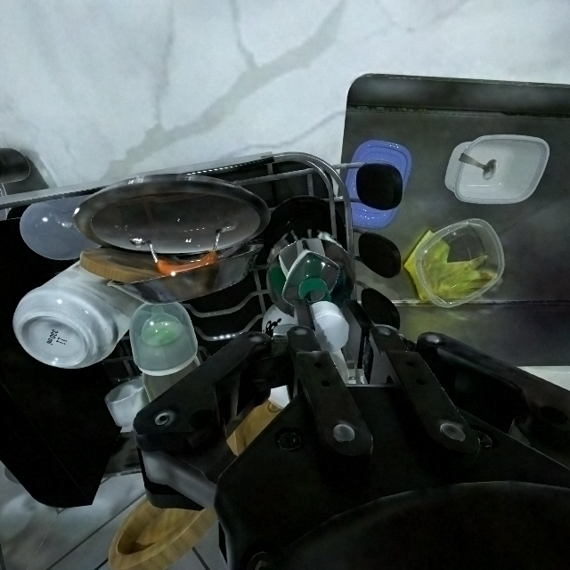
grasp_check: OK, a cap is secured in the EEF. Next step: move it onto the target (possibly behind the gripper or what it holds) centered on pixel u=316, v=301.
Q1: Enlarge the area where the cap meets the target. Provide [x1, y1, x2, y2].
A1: [280, 260, 380, 360]
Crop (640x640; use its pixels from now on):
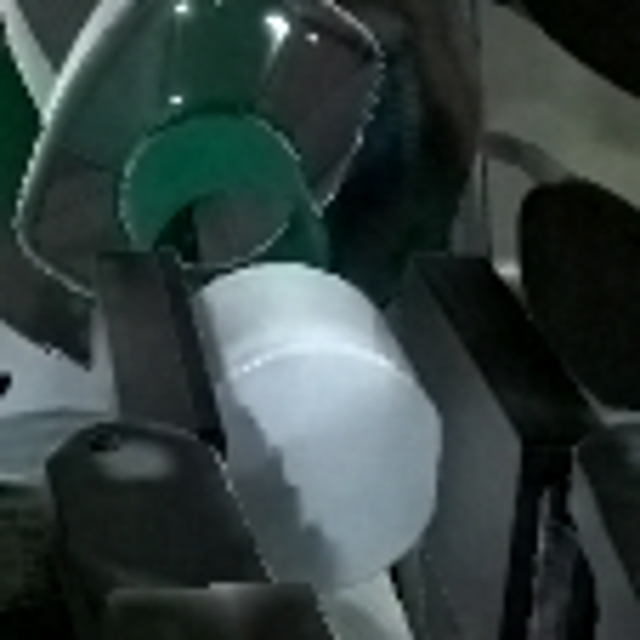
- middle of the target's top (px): x=235, y=266
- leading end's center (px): x=272, y=383
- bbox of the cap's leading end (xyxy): [144, 262, 398, 500]
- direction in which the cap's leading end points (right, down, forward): [-0.06, -0.30, 0.95]
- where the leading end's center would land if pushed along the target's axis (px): x=227, y=240
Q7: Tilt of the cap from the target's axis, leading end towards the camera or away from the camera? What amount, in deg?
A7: 8° away
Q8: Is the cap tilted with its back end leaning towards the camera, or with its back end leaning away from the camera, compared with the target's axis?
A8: towards
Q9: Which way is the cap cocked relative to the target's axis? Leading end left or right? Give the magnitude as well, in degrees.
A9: 3° left
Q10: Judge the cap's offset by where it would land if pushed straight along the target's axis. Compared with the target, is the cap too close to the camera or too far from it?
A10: Too close
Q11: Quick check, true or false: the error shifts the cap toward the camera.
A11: True
